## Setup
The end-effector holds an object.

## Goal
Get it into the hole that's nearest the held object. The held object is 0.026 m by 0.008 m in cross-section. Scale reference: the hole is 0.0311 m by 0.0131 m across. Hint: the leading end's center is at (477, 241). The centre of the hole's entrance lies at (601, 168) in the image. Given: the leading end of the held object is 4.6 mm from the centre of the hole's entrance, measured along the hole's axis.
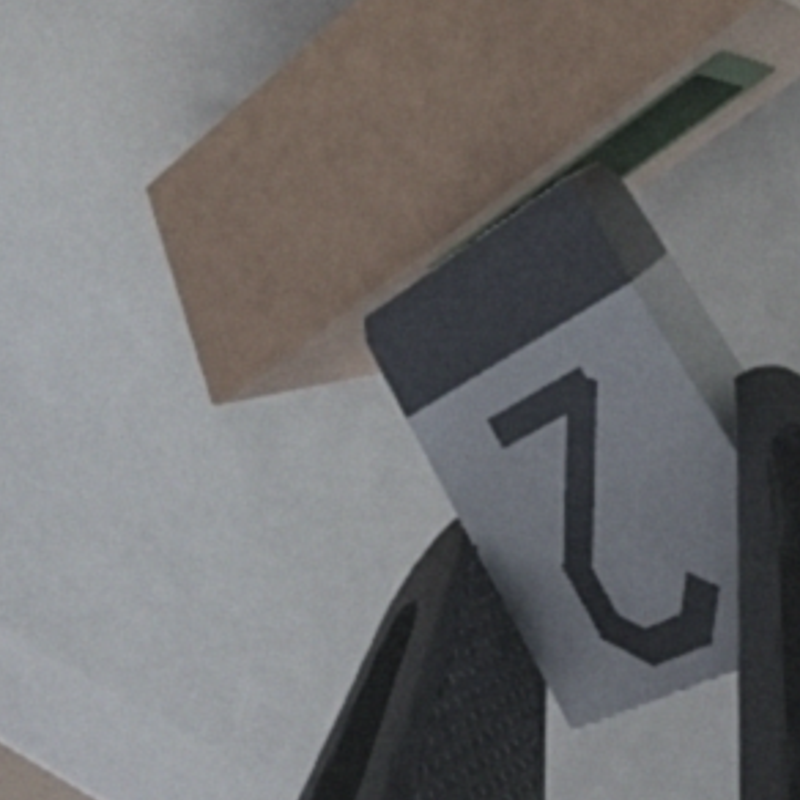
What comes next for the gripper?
Tilt the object's back end 4.0° left and 12.6° toward the camera, pivoting on its leading end. Turn it 5.8° clockwise, as seen from its back end. Move the object 13.3 mm right and 15.3 mm away from the camera. Then slide it straight in.
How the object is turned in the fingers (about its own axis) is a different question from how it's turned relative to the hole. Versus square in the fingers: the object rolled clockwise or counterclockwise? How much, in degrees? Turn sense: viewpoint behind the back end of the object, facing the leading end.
counterclockwise, 6.5°
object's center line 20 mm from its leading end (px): (607, 463)
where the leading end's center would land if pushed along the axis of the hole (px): (455, 193)
